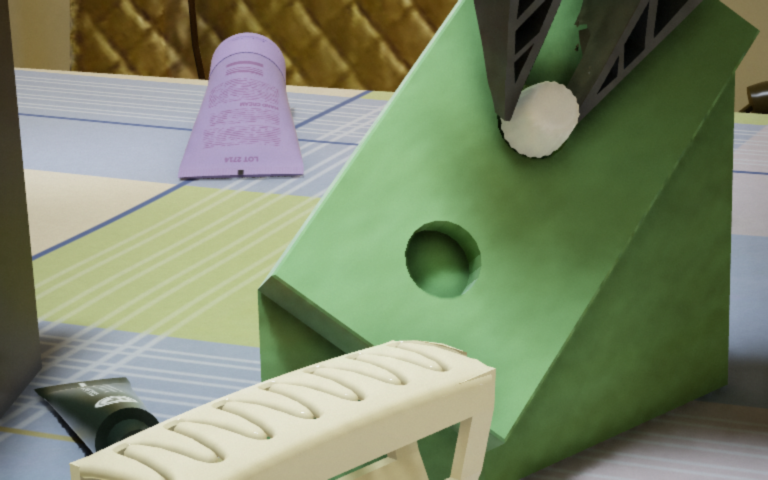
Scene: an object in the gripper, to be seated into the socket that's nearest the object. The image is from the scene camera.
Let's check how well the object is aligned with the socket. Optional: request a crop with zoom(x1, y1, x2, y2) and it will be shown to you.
zoom(450, 50, 600, 200)
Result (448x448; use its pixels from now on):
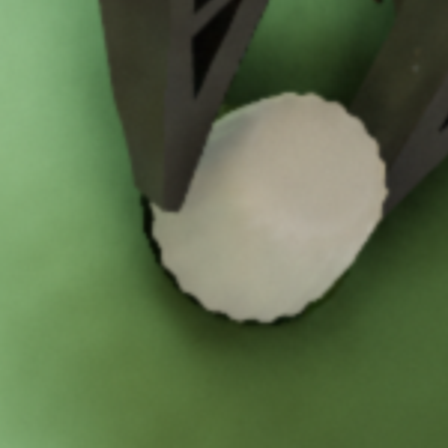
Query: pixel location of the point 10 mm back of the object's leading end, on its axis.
x=294, y=184
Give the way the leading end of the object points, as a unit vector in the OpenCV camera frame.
[-0.28, 0.23, 0.93]
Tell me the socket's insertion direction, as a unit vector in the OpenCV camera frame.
[-0.28, 0.25, 0.93]
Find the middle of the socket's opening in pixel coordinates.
x=250, y=214
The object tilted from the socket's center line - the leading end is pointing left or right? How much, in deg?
0°
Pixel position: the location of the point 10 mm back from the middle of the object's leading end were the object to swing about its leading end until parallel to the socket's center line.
x=294, y=182
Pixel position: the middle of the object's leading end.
x=248, y=223
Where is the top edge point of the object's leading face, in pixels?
x=246, y=124
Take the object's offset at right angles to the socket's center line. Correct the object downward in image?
No
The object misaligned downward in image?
Yes
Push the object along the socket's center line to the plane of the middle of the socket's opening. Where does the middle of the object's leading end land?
x=238, y=231
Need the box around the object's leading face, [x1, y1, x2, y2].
[150, 124, 344, 322]
